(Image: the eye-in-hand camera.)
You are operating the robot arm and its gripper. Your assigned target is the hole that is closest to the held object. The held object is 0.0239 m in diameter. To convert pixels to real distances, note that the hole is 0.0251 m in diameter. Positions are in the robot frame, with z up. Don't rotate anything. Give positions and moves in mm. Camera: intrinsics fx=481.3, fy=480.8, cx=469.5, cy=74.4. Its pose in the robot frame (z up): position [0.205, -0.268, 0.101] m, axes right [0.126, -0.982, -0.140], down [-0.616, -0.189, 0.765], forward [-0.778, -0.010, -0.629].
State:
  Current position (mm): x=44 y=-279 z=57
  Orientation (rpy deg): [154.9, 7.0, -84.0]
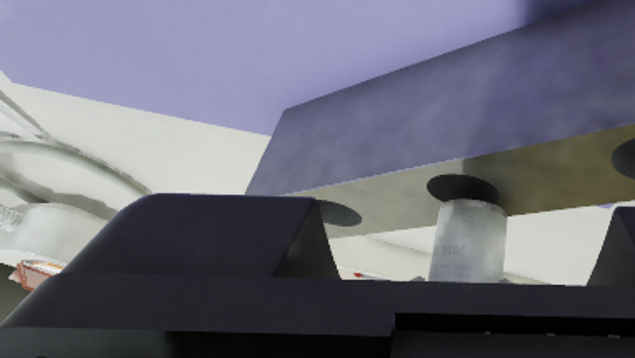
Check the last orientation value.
[154.9, 7.0, -84.0]

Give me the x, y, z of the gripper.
x=44 y=-279 z=57

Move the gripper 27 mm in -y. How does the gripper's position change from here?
x=0 y=-27 z=0
